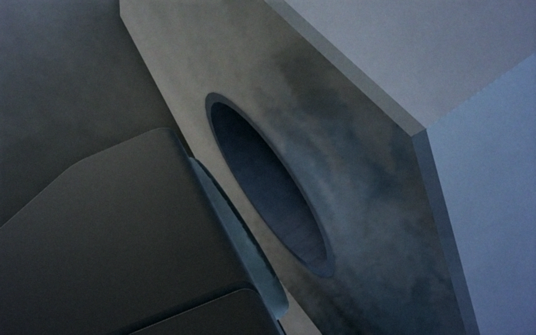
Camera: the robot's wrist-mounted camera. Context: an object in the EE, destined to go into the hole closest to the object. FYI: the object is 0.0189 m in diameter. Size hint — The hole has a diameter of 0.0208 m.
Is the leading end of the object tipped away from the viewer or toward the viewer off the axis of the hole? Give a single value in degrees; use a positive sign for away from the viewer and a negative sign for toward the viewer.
-4

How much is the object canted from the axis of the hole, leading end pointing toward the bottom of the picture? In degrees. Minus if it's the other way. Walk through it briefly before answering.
Leading end at (241, 231)
10 mm back along its center line: (158, 284)
If it were straight, that would be at (160, 287)
The difference has a component of 2.7 px toward the top of the picture
At about 9.94 px/mm, that's 2.7 / 9.94 = 0.3 mm
Its tail end leans asin(0.3 / 10) = 2° that way, so its leading end points toward the bottom of the picture
Final answer: 2

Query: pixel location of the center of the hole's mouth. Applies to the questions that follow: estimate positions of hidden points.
(265, 187)

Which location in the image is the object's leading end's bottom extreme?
(290, 308)

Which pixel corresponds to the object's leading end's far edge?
(235, 233)

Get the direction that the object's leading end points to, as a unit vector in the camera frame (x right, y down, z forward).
[0.83, -0.52, 0.18]

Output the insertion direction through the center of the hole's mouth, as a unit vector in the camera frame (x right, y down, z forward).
[0.81, -0.53, 0.25]

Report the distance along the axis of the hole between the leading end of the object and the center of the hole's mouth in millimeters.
4.8 mm

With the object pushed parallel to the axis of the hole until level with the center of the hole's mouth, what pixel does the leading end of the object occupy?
(278, 206)
